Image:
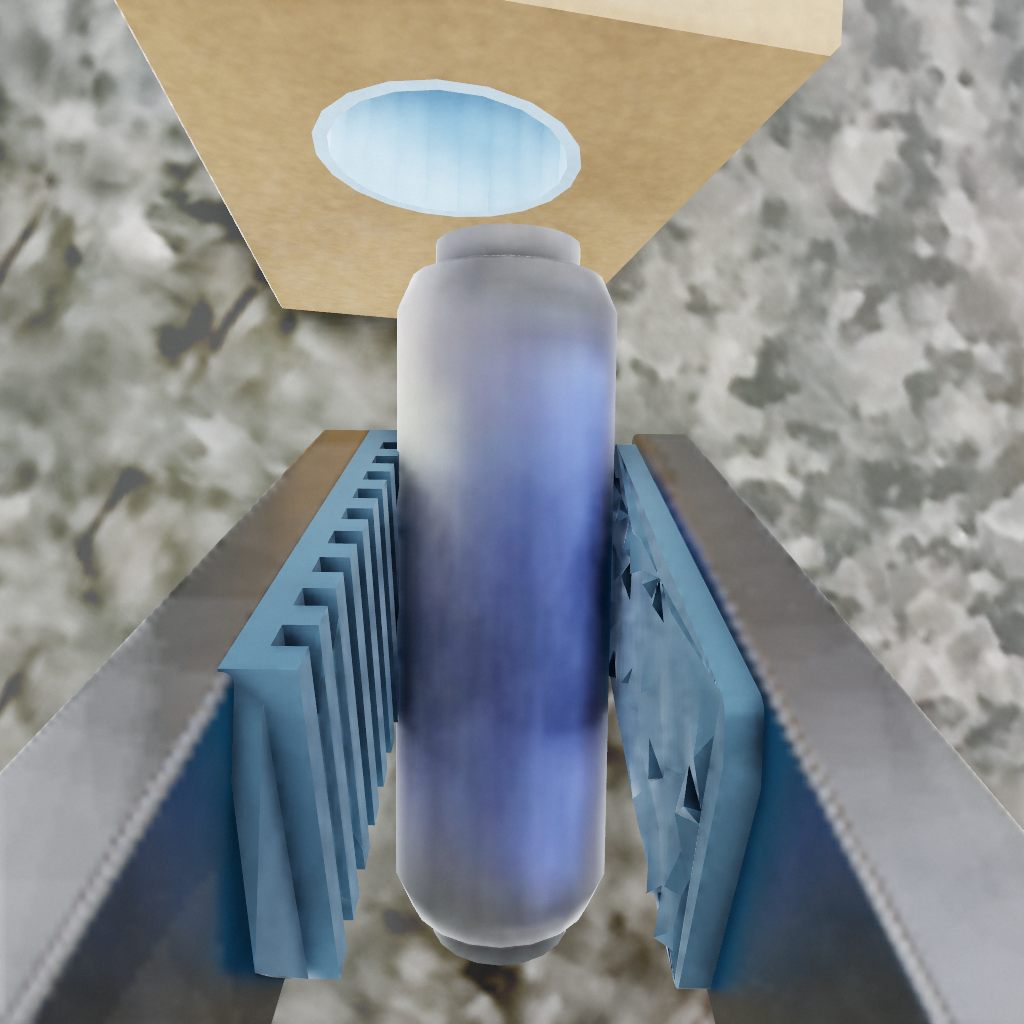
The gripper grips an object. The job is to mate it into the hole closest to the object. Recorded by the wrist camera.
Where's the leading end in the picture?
(508, 248)
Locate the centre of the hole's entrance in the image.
(449, 161)
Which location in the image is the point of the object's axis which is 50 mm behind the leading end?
(501, 749)
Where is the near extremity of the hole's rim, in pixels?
(445, 90)
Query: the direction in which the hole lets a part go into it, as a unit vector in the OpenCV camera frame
[0.04, -1.00, 0.00]
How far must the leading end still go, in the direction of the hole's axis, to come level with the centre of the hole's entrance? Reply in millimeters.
8 mm
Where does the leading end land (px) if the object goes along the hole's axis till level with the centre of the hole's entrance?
(511, 165)
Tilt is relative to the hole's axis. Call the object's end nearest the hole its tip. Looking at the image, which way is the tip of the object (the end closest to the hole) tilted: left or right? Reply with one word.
left
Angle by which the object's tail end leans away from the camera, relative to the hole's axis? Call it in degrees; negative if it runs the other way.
4
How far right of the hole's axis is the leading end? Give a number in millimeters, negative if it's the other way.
6
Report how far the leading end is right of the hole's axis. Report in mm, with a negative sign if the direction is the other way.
6
